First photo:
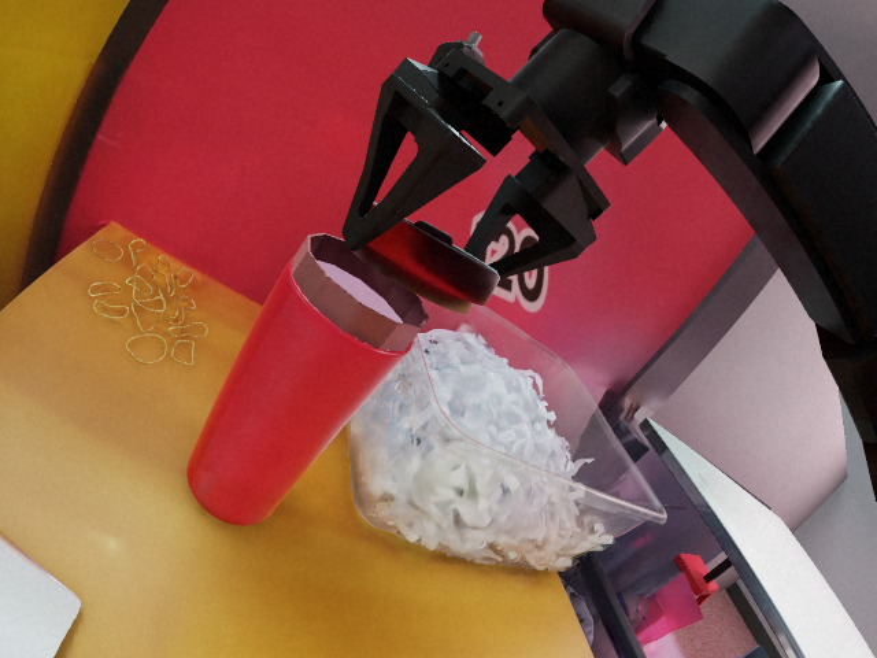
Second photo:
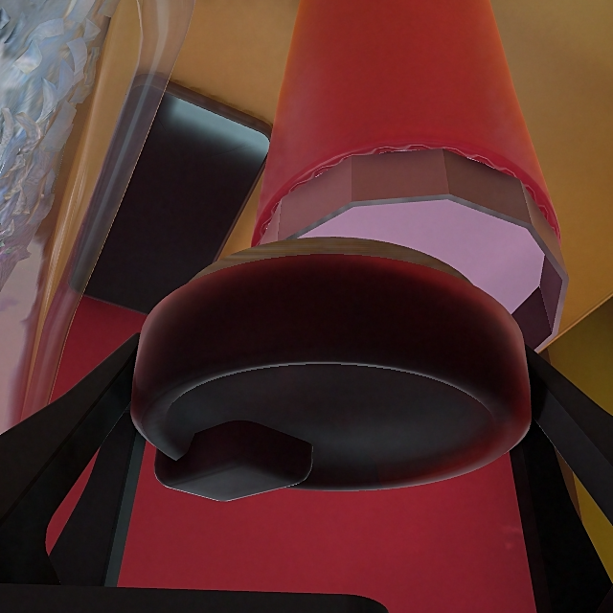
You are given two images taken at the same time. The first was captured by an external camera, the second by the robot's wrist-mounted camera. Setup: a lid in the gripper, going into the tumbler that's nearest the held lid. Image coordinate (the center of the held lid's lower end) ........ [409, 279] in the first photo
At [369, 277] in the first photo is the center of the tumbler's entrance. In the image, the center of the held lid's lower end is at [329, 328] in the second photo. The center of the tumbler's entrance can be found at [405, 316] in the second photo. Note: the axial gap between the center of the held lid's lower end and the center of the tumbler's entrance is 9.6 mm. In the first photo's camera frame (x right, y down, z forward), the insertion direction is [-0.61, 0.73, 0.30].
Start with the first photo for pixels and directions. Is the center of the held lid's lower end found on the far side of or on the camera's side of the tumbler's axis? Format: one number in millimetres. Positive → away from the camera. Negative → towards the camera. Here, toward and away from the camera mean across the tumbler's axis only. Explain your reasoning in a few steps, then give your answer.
The first photo: leading end at [409, 279], tumbler at [369, 277]
The second photo: leading end at [329, 328], tumbler at [405, 316]
Let g be the gap along the axis, d the offset away from the first photo's camera, and s the offset to the right in the first photo
s ≈ 17.3 mm
In the first photo it looks 11.9 mm out along the axis: 0.95 g + 0.31 d - 0.01 s = 11.9
In the second photo it looks -17.7 mm across the axis (right is positive): -0.82 d - 0.57 s = -17.7
Solving: g = 9.6 mm, d = 9.6 mm
Answer: 9.6

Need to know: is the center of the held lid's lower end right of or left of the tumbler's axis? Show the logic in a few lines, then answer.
Leading end at [409, 279], tumbler at [369, 277]
Gap along the axis ≈ 9.6 mm
Pushed straight in, it lands at [398, 292]
Its miss has a component of 32.4 px right
Scale that way ≈ 1.87 px/mm
Offset = 32.4 / 1.87 = 17.3 mm
Answer: Right

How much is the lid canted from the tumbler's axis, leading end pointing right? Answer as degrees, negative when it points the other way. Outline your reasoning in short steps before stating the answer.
Leading end at [409, 279]
30 mm back along its center line: [436, 230]
If it were straight, that would be at [443, 235]
The difference has a component of 8.0 px left
At about 1.9 px/mm, that's 8.0 / 1.9 = 4.2 mm
Its tail end leans asin(4.2 / 30) = 8° that way, so its leading end points right
Answer: 8

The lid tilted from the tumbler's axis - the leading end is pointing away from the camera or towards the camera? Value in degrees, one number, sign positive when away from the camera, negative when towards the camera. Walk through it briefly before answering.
If it were straight, the lid would be seen about 75° from end-on
It's seen about 83° from end-on
Its tail end leans 83 - 75 = 8° away from the camera, so its leading end points towards the camera
Answer: -8
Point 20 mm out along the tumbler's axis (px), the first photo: [391, 247]
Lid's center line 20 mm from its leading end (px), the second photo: [327, 409]
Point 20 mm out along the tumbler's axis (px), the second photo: [410, 382]
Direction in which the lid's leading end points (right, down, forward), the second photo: [0.04, -0.86, 0.51]
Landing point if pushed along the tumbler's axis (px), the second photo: [330, 298]
